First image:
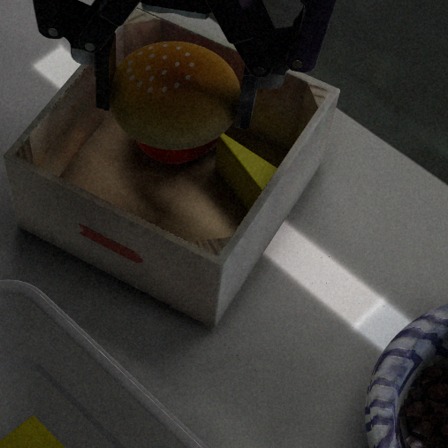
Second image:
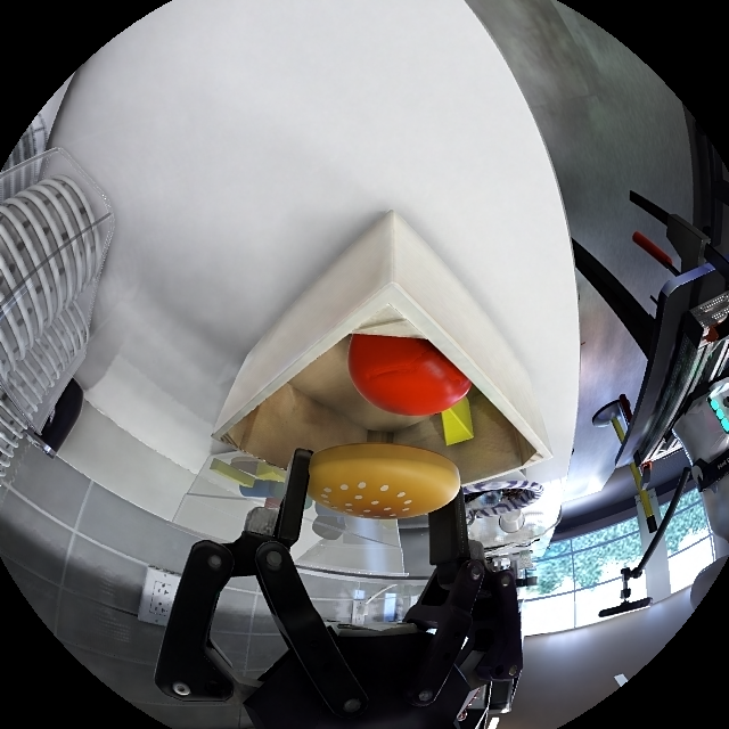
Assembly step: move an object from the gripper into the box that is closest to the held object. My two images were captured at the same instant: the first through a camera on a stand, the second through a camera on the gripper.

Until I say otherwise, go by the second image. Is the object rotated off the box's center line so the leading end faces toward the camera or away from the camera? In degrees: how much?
Away, 1°
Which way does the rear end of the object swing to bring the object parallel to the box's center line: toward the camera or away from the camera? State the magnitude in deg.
Away, 1°
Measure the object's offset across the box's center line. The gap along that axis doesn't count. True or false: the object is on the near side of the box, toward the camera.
True
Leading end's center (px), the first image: x=174, y=101
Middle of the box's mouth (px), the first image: x=174, y=122
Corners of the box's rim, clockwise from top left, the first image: x=136, y=6, x=330, y=91, x=217, y=257, x=12, y=153
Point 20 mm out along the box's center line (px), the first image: x=175, y=96
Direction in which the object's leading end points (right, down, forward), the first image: [0.00, 0.49, 0.87]
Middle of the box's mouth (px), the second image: x=379, y=458
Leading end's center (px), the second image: x=380, y=475
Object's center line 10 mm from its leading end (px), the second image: x=379, y=496
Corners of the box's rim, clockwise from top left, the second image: x=217, y=438, x=388, y=302, x=544, y=458, x=376, y=503
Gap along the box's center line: 10.5 mm
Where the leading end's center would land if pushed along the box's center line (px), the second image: x=382, y=454
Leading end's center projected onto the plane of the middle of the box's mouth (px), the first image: x=173, y=114
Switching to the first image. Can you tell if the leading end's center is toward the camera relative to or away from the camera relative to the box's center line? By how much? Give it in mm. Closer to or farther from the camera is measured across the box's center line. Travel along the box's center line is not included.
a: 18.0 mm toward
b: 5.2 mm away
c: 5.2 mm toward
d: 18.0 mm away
b
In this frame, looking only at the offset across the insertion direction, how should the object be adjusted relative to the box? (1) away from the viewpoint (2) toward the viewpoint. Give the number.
2
